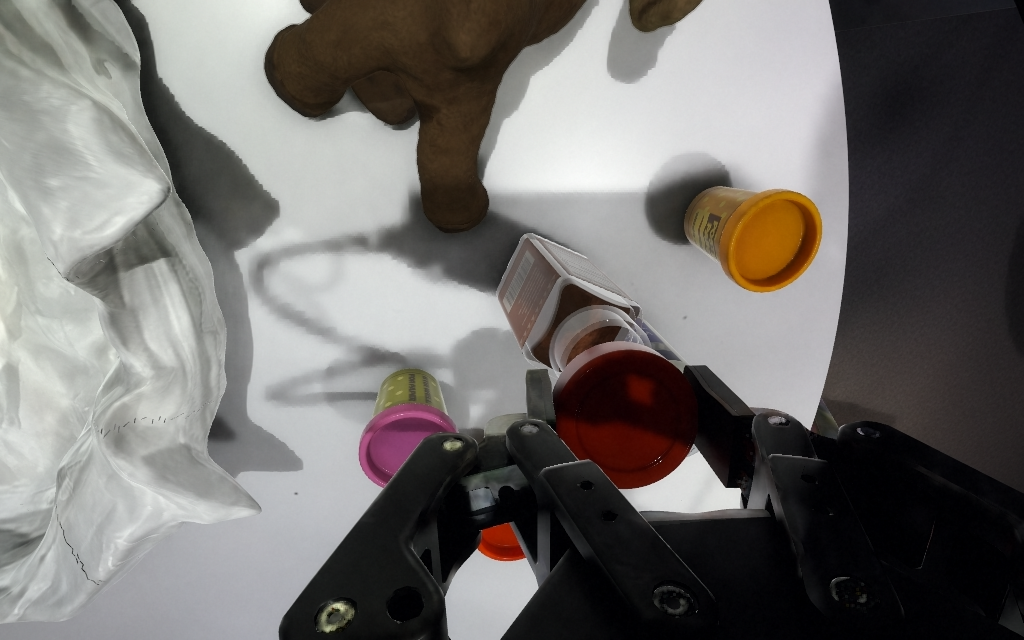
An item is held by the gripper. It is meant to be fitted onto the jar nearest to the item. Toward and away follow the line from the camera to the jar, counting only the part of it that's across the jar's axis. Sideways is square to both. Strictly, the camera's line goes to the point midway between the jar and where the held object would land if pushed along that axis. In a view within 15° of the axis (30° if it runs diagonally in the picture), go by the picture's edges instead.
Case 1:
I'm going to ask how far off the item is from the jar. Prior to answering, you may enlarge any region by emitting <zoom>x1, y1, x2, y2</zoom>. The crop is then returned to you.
<zoom>480, 220, 770, 510</zoom>
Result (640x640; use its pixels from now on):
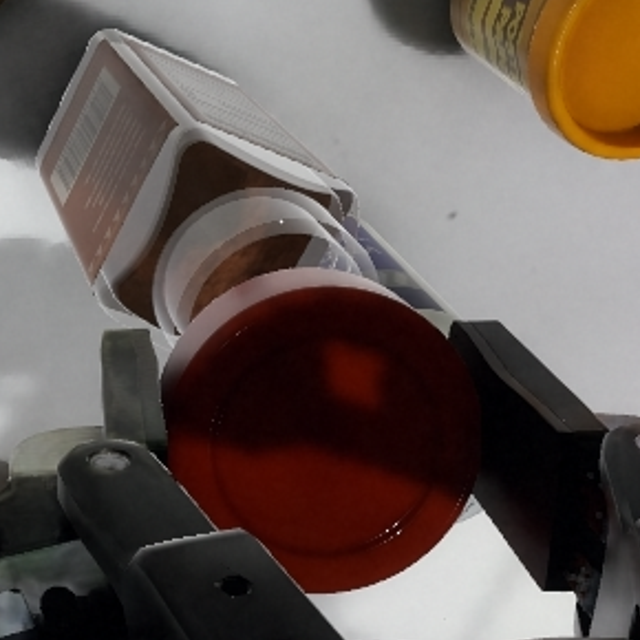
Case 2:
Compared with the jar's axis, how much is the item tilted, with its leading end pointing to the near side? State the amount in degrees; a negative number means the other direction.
-19
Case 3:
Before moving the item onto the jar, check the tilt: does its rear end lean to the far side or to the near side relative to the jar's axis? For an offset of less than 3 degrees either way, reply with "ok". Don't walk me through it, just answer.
Near side
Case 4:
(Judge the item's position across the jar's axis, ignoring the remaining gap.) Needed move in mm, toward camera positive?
-7 mm
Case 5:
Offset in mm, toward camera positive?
7 mm
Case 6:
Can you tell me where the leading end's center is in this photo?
(303, 414)
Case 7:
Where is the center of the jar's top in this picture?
(279, 319)
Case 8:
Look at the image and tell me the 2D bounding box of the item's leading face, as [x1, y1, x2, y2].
[155, 267, 451, 555]
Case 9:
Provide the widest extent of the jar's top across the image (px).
218
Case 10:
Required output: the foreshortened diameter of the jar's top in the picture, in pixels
178
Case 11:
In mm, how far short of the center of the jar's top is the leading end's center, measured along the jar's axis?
32 mm
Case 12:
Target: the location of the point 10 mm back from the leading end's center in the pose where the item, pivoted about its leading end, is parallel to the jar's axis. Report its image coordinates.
(330, 453)
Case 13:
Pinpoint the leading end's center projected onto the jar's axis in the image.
(355, 422)
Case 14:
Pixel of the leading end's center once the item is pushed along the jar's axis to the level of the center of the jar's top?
(234, 311)
